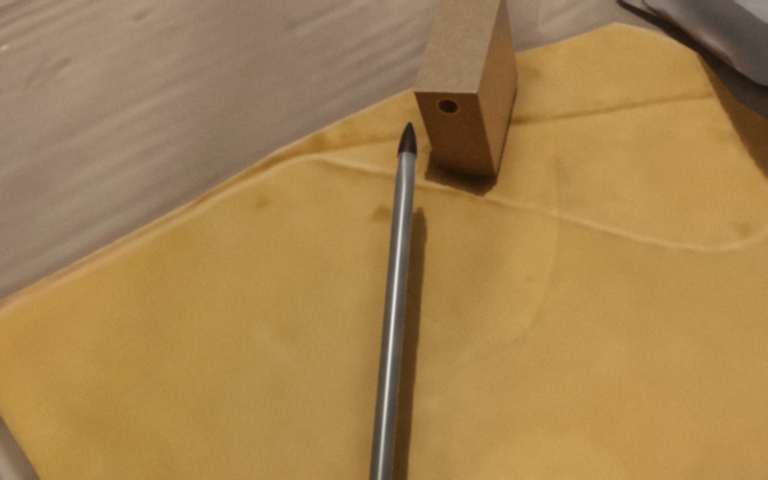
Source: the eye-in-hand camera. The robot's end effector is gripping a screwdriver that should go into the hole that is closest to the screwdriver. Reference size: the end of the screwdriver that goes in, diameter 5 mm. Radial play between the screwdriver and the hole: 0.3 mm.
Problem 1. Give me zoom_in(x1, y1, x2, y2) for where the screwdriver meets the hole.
zoom_in(340, 50, 510, 220)
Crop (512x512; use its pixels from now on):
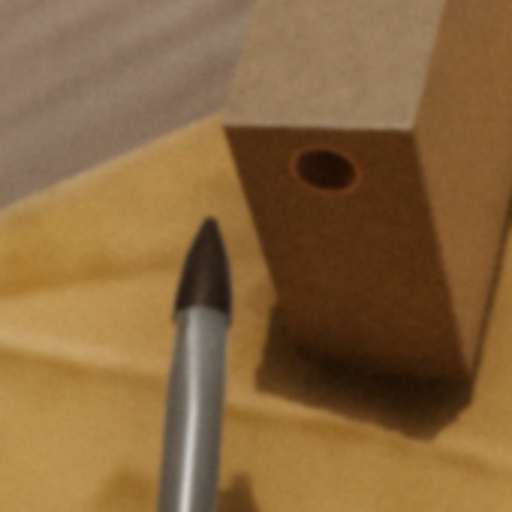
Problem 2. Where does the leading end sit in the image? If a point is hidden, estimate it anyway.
[210, 221]
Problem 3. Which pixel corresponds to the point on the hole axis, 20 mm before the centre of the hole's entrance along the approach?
[276, 349]
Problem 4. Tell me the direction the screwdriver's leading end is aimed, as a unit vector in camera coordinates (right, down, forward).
[0.08, -0.91, 0.40]
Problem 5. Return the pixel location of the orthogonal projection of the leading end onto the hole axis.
[302, 254]
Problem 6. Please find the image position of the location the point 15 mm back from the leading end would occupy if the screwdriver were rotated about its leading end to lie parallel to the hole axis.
[169, 359]
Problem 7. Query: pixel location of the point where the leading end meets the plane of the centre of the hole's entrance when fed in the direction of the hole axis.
[234, 137]
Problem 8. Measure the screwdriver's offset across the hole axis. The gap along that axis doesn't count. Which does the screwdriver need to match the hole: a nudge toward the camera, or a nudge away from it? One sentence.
It needs a nudge away from the camera.
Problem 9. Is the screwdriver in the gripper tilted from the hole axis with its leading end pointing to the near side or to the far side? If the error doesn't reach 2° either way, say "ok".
Near side
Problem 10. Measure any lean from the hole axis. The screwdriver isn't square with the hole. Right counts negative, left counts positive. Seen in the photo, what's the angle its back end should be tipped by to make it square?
10°
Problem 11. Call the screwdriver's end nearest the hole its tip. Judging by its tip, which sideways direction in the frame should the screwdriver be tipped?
Right
